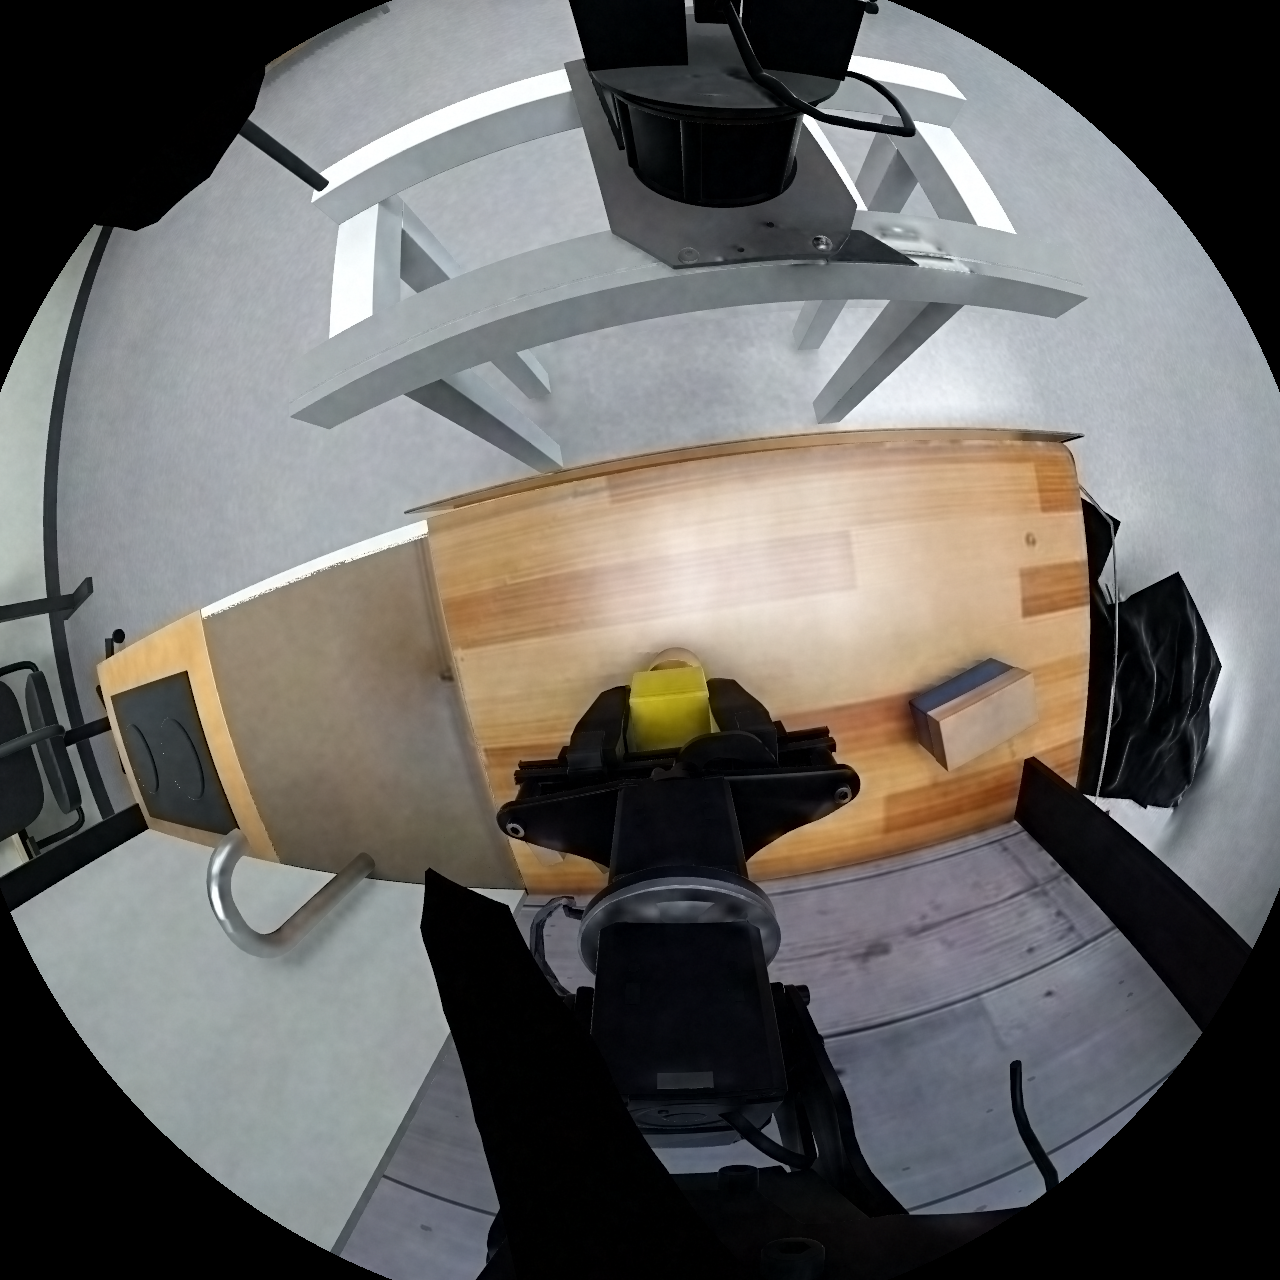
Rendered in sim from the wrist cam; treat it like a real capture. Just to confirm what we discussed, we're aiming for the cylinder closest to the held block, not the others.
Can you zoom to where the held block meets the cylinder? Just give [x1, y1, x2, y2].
[600, 630, 750, 780]
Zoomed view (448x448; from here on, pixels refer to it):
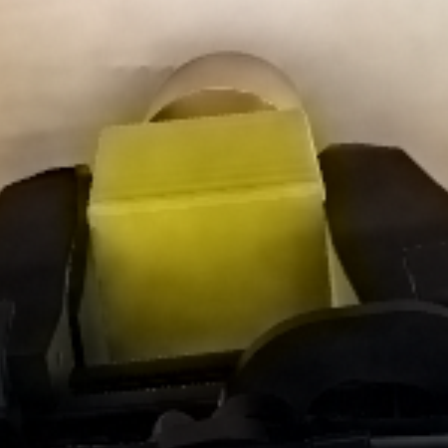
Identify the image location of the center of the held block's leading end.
(212, 215)
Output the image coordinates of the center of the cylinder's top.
(220, 179)
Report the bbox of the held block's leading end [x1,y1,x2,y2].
[99, 104, 320, 319]
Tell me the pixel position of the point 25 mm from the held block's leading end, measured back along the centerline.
(216, 296)
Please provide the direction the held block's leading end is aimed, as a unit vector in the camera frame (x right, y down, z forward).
[0.04, -0.26, 0.96]
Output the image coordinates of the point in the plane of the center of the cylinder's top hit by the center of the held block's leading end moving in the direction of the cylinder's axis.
(219, 179)
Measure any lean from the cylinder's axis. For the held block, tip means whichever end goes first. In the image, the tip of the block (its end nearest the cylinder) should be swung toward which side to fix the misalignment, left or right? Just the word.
right
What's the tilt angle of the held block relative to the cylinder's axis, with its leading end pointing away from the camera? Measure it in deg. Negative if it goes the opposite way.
-5
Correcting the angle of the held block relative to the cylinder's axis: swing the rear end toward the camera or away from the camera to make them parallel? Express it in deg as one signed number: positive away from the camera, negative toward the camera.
-5
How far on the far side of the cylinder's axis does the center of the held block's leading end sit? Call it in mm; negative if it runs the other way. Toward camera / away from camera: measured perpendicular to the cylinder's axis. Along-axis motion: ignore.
0.0
